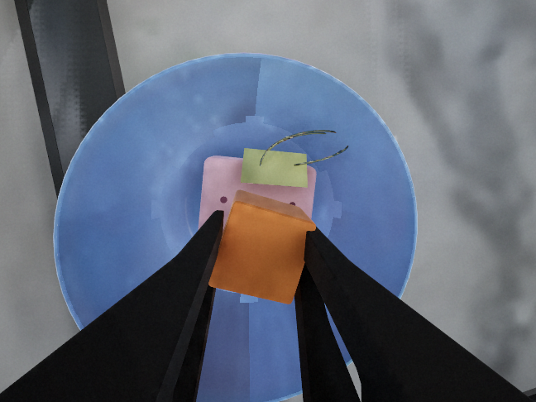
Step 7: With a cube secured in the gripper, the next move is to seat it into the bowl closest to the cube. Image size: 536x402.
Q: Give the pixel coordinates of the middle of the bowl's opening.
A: [255, 234]
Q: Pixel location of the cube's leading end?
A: [259, 230]
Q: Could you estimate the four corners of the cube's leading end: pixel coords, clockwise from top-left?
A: [236, 188], [301, 207], [281, 270], [215, 254]
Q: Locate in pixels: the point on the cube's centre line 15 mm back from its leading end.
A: [261, 242]
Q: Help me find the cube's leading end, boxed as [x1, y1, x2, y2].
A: [215, 188, 301, 270]
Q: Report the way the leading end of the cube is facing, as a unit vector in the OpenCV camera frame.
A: [-0.17, -0.05, 0.98]
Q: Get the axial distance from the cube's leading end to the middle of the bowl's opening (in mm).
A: 2.1
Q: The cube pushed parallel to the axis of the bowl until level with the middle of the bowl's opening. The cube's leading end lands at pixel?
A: [259, 228]
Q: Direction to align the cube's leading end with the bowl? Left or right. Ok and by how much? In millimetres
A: 1.8 mm left
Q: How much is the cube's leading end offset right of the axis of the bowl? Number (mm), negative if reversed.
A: 1.8
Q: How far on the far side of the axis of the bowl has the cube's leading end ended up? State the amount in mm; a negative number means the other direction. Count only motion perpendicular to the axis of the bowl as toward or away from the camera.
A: -1.8
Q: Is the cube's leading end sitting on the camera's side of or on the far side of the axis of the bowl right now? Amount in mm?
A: 1.8 mm to the camera's side
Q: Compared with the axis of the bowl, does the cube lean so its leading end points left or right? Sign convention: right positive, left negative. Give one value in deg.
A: 1
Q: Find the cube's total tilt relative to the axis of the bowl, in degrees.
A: 1
